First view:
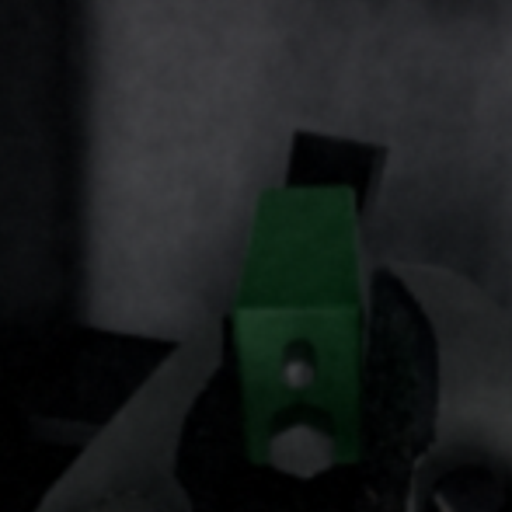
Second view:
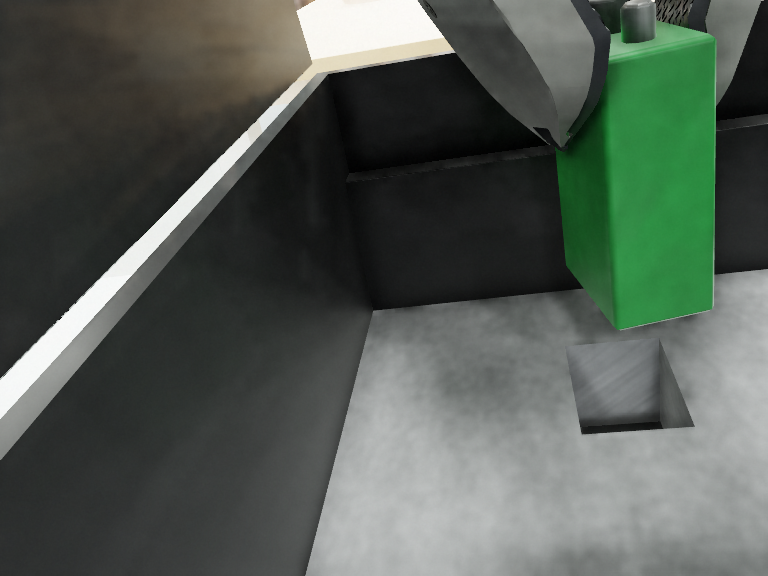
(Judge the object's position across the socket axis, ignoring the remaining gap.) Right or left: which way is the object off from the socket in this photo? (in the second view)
It's off to the right.
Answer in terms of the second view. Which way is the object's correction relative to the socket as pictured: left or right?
Left
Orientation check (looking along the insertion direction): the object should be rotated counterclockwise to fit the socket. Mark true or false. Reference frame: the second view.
False
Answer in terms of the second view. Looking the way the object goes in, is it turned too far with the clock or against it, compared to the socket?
Against it
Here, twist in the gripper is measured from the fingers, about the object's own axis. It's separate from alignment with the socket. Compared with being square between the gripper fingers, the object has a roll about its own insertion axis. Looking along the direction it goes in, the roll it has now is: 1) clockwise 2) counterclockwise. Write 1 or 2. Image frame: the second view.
2
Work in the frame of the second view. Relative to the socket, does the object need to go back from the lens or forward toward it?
Forward toward the lens, 3.6 mm.
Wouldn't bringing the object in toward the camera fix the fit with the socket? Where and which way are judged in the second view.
Yes
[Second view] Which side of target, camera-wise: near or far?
Far.
